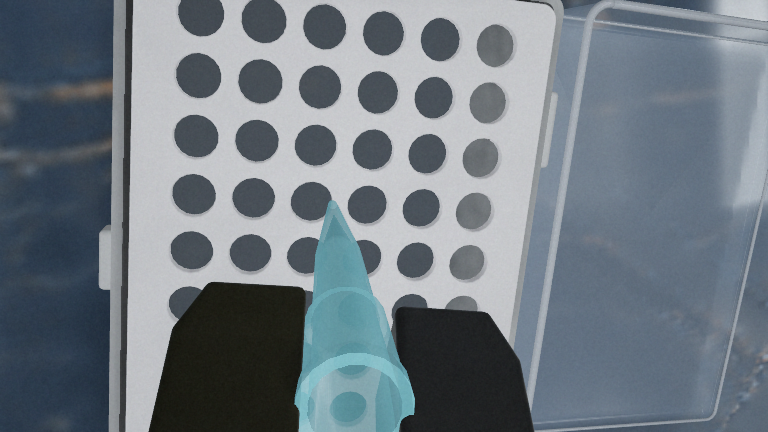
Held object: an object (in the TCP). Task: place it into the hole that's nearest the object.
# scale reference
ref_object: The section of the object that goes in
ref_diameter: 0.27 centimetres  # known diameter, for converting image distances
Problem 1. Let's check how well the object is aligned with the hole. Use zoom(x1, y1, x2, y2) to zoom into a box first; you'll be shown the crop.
zoom(240, 120, 380, 260)
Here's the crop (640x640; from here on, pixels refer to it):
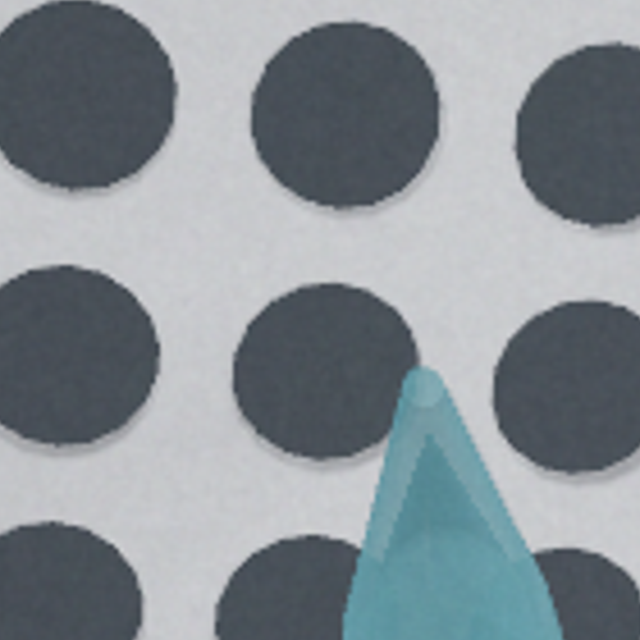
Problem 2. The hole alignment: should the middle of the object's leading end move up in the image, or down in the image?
Down
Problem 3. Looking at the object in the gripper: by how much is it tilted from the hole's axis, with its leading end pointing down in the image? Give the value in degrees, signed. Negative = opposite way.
-0.5
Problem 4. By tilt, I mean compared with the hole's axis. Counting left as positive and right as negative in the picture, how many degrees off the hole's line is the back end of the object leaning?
4.6°
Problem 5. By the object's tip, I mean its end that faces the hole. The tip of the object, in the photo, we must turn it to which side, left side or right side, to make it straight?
left
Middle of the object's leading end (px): (423, 386)
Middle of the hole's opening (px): (328, 378)
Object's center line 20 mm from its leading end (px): (439, 525)
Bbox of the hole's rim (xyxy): [232, 283, 423, 471]
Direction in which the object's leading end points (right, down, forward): [-0.10, -0.24, 0.97]
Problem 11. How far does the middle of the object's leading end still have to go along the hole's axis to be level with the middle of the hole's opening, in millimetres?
Can't tell exactly when looking along the axis: about 0 to 13 mm. A look from the side would settle it.
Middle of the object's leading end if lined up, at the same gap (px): (341, 412)
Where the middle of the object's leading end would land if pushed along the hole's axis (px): (407, 354)
